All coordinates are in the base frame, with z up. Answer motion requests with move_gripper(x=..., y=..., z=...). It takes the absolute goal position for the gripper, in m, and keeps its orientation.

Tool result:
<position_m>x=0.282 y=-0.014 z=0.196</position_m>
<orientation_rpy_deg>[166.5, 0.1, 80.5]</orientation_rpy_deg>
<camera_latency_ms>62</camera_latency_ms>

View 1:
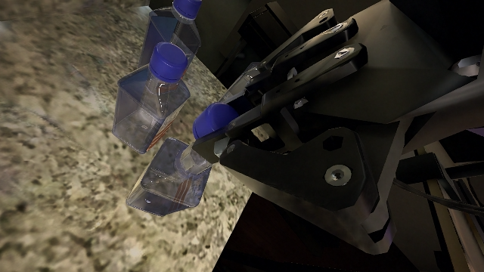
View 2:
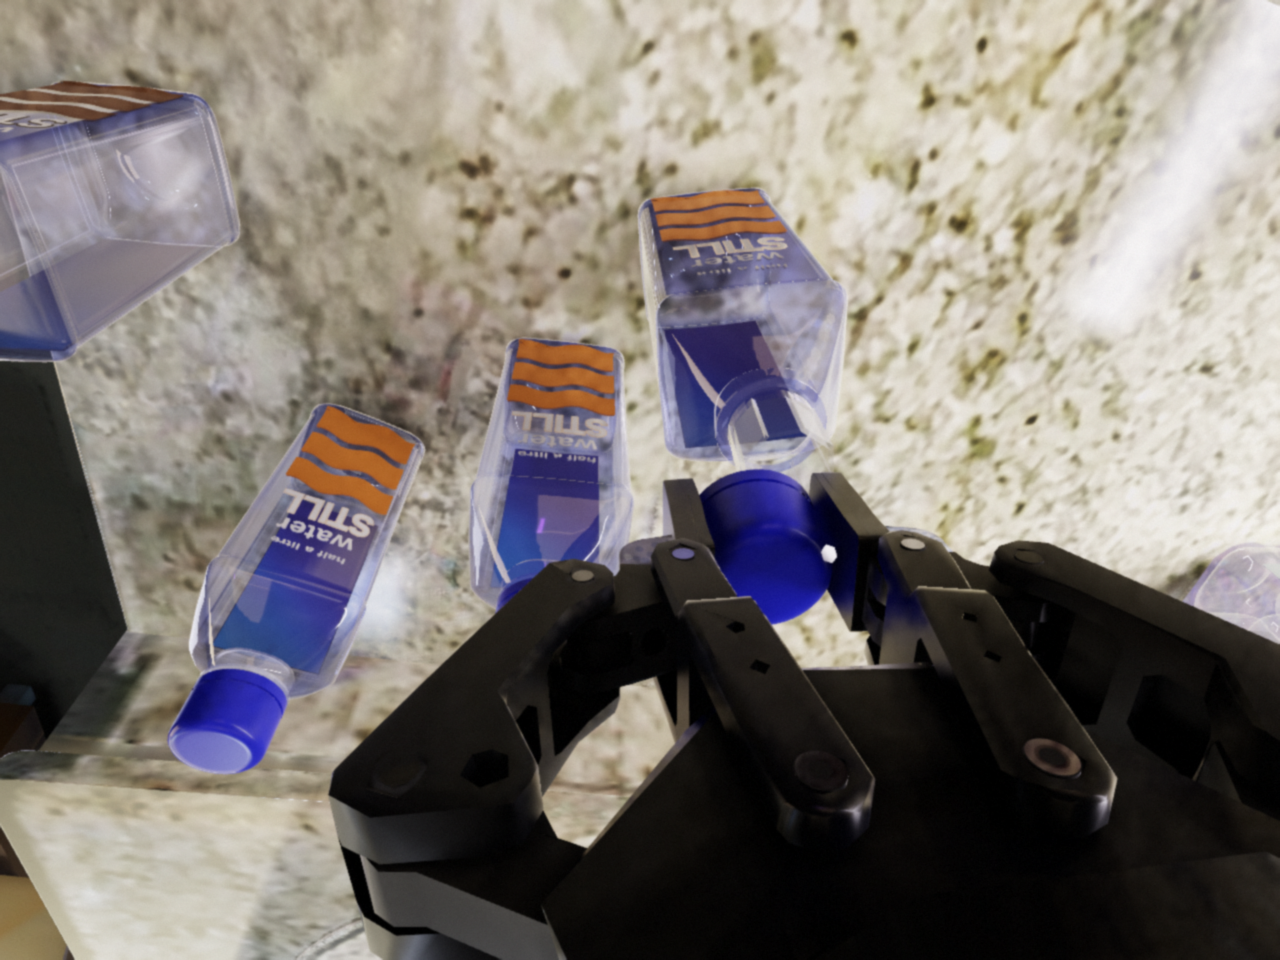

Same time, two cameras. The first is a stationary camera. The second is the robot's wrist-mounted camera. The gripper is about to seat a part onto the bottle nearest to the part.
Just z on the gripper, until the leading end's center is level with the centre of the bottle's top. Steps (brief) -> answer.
Now at x=0.282 y=-0.014 z=0.196
Move by x=0.000 y=0.000 z=-0.014
x: 0.282 + 0.000 = 0.282
y: -0.014 + 0.000 = -0.014
z: 0.196 - 0.014 = 0.182
Answer: move_gripper(x=0.282, y=-0.014, z=0.182)
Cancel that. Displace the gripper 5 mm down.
move_gripper(x=0.282, y=-0.014, z=0.191)
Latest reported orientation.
[166.5, 0.1, 80.5]
